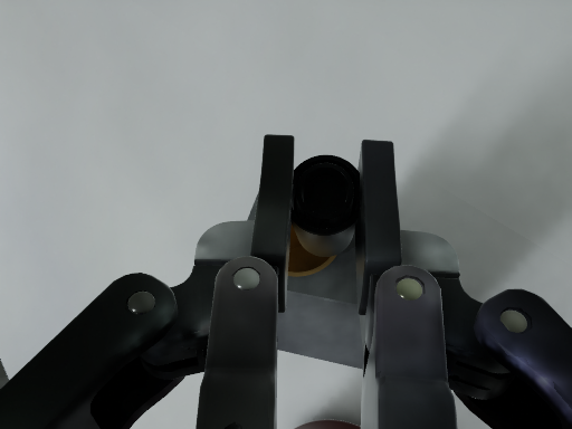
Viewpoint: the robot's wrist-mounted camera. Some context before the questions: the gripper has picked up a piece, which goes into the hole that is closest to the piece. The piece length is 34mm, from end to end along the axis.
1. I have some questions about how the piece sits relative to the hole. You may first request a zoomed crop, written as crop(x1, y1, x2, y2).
crop(220, 90, 490, 360)
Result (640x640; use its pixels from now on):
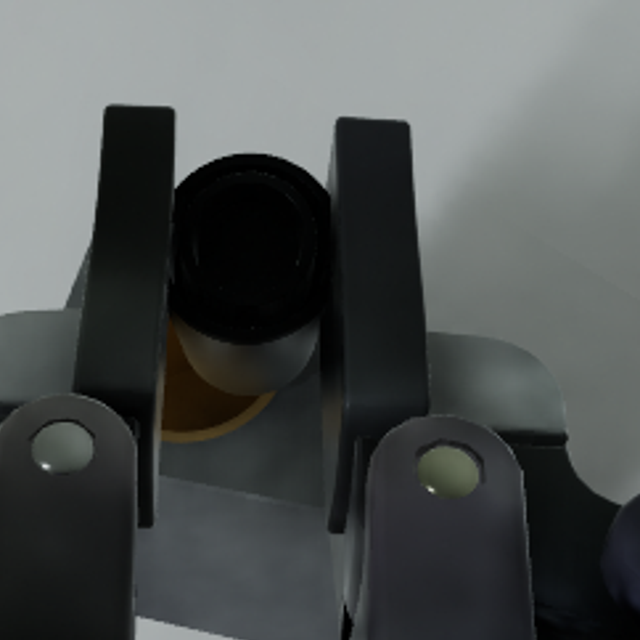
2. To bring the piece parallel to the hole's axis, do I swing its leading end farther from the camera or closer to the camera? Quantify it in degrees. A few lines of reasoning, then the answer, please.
If it were straight, the piece would be seen about 35° from end-on
It's seen about 15° from end-on
Its back end leans 35 - 15 = 20° closer to the camera, so its leading end points farther from the camera
So: closer, 20°
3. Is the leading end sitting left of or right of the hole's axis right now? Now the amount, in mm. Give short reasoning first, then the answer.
Leading end at (248, 328), hole at (189, 352)
Gap along the axis ≈ 3.5 mm
Pushed straight in, it lands at (251, 344)
Its miss has a component of 62.0 px right
Scale that way ≈ 8.21 px/mm
Offset = 62.0 / 8.21 = 7.6 mm
So: right, 7.6 mm
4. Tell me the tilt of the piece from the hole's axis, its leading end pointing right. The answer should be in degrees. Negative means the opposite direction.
-2
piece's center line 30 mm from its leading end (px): (249, 248)
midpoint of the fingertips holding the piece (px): (250, 182)
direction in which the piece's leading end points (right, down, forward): [0.06, 0.29, 0.96]
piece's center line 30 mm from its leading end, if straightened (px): (222, 162)
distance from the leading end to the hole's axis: 7.6 mm
